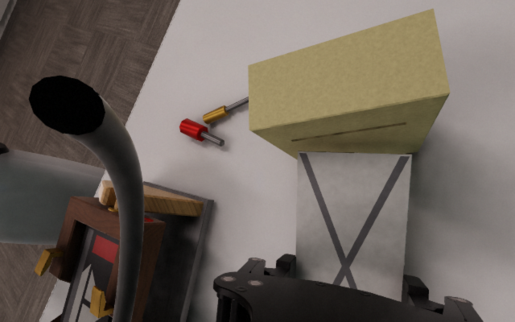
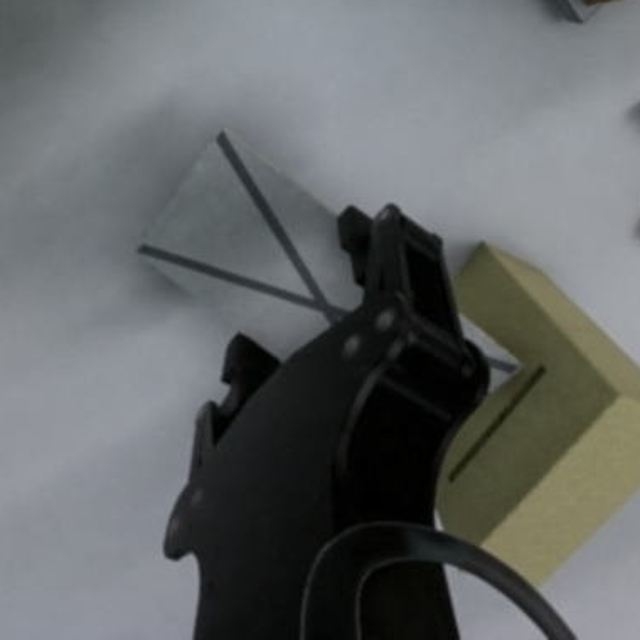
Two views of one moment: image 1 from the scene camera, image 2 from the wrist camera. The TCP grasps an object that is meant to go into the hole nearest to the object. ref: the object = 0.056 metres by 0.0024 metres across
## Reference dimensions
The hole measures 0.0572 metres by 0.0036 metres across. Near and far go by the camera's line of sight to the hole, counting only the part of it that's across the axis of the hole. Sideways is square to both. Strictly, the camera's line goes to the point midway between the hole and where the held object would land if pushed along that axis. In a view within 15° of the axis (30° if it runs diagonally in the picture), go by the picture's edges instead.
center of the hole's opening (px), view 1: (344, 132)
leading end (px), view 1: (350, 152)
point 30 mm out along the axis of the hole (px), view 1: (349, 190)
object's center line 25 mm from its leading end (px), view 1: (348, 198)
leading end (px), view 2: (464, 413)
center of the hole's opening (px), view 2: (494, 426)
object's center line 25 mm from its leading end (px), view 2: (411, 372)
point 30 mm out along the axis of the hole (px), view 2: (426, 403)
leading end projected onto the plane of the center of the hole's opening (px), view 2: (485, 420)
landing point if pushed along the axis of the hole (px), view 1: (348, 134)

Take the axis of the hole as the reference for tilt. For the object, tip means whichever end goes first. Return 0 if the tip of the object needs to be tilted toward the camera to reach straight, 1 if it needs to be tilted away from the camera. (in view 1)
1

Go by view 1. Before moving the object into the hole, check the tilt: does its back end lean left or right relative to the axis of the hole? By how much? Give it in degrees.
8° left

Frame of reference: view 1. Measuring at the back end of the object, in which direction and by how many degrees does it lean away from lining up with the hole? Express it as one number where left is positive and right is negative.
+8°

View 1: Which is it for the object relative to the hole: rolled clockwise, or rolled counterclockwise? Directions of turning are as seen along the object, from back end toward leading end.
clockwise

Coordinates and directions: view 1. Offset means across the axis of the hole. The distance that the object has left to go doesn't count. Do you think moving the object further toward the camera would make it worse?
No

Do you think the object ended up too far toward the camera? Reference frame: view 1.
No
